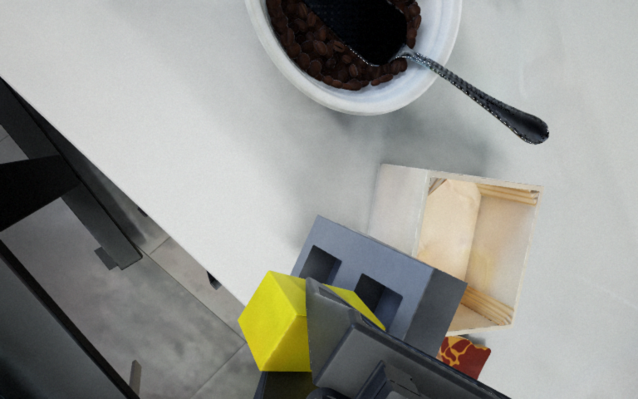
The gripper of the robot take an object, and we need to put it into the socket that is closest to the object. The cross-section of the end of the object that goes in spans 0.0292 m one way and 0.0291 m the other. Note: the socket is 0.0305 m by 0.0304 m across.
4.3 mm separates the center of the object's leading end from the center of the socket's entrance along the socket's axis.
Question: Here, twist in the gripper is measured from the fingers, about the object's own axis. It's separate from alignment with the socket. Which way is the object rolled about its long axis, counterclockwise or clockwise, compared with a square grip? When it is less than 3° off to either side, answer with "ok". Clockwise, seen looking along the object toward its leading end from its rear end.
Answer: ok
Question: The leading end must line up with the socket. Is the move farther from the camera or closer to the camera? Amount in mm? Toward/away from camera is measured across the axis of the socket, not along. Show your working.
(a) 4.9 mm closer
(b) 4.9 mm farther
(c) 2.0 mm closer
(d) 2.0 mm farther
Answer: Leading end at (354, 330), socket at (370, 309)
Gap along the axis ≈ 4.3 mm
Pushed straight in, it lands at (359, 330)
Its miss has a component of 7.4 px farther from the camera
Scale that way ≈ 1.51 px/mm
Offset = 7.4 / 1.51 = 4.9 mm
Answer: a
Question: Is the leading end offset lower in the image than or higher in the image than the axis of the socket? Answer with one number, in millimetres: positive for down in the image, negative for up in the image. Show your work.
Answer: Leading end at (354, 330), socket at (370, 309)
Gap along the axis ≈ 4.3 mm
Pushed straight in, it lands at (359, 330)
Its miss has a component of 22.8 px down in the image
Scale that way ≈ 1.94 px/mm
Offset = 22.8 / 1.94 = 11.8 mm
Answer: 11.8
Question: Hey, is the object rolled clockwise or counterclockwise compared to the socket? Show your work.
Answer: Across its leading end, its midline runs from (340, 351) to (369, 308)
Matched to the socket, that would run from (343, 355) to (365, 304)
So it's rolled about 13° clockwise
Answer: clockwise
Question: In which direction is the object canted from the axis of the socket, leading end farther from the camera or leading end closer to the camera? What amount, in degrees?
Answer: 1° closer
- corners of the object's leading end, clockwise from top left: (353, 290), (386, 328), (355, 373), (326, 331)
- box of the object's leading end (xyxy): [326, 290, 386, 373]
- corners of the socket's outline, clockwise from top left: (362, 272), (403, 296), (379, 352), (340, 321)
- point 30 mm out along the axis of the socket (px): (333, 301)
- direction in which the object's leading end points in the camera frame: [0.70, 0.32, 0.64]
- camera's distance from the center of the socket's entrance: 19.8 cm
